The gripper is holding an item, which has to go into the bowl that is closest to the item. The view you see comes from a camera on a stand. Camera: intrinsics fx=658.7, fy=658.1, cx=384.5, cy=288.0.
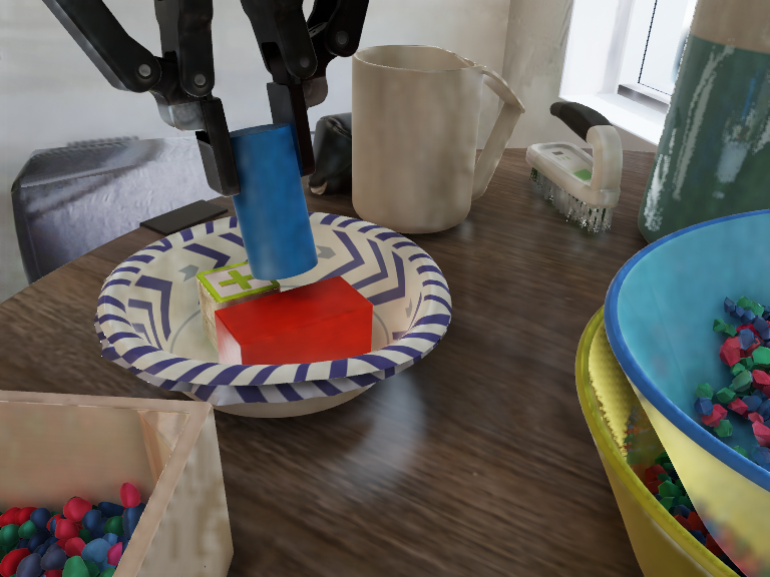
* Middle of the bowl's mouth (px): [280, 279]
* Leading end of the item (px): [285, 268]
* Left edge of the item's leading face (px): [251, 275]
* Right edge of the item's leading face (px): [318, 261]
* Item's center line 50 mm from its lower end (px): [258, 154]
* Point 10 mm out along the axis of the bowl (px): [279, 259]
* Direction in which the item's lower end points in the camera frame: [0.16, 0.92, 0.35]
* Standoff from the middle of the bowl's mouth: 4.7 mm
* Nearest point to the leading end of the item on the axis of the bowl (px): [279, 270]
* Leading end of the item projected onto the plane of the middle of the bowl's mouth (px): [285, 277]
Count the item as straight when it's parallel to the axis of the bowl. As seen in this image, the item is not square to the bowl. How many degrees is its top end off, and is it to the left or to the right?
9 degrees, to the left
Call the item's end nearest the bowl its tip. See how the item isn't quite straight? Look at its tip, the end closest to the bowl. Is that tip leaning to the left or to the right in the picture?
Right
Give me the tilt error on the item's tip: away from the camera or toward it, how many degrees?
Toward the camera, 11°
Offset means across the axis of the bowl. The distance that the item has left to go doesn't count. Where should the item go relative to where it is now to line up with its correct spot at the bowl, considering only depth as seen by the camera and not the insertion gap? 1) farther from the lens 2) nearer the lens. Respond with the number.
2
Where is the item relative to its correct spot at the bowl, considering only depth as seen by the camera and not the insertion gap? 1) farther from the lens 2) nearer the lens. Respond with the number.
1
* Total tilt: 14 degrees
